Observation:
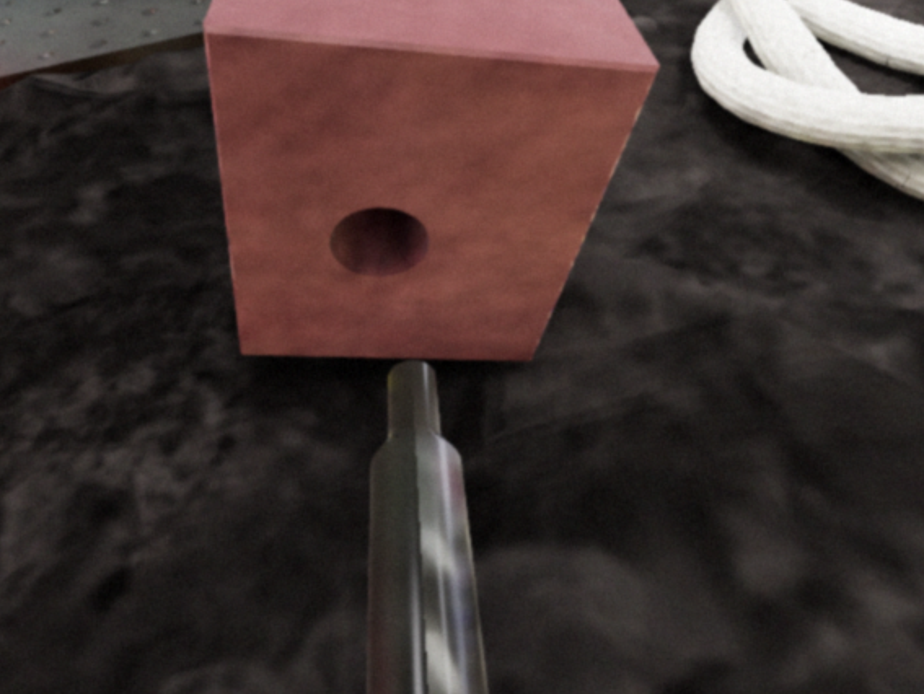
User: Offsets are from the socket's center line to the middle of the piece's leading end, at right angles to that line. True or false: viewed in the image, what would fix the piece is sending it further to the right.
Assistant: False

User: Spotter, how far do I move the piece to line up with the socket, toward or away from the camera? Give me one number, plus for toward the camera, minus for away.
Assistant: -1.8 mm

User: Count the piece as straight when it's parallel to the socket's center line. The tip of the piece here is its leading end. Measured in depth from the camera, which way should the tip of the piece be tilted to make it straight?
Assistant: Toward the camera

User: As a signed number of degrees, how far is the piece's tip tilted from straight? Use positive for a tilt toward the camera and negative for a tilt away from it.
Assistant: -11°
